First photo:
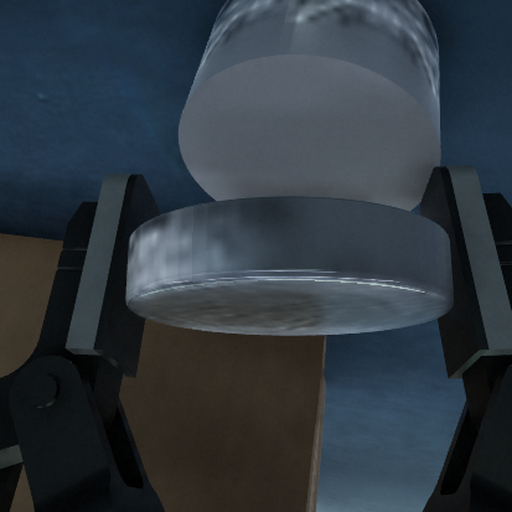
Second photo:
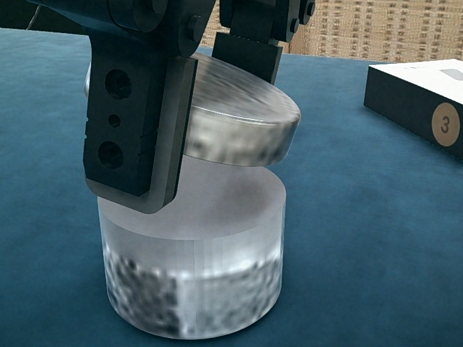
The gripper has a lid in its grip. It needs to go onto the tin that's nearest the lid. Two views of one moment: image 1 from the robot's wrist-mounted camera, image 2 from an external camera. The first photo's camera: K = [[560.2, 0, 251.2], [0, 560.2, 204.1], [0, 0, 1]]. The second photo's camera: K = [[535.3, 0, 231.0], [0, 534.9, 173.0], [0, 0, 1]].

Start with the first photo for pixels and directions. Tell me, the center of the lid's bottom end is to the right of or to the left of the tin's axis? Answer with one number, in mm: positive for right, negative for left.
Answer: 0

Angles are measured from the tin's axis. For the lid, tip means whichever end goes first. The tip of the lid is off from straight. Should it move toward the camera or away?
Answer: away

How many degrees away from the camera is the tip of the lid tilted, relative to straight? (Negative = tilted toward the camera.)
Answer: -16°

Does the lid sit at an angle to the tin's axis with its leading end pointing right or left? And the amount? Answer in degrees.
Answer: 10 degrees left

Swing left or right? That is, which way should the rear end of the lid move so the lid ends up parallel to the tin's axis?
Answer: left

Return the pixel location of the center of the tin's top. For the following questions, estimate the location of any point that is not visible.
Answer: (304,161)

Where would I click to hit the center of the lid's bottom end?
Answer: (286,252)

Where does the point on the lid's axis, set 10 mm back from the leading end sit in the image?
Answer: (286,302)

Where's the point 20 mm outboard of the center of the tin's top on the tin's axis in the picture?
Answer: (291,233)

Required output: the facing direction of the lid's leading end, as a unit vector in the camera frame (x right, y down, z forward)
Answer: [0.01, -0.94, 0.35]

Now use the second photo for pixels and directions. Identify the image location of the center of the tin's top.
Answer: (192,189)

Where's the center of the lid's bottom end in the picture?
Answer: (189,115)

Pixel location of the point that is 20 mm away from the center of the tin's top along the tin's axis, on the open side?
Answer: (191,129)

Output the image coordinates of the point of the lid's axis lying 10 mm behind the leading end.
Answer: (200,83)

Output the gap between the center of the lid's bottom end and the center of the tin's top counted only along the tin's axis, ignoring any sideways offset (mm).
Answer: 25

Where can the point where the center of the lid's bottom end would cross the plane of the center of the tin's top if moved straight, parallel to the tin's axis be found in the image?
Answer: (191,190)

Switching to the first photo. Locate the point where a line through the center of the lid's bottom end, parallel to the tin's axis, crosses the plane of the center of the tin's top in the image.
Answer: (302,160)
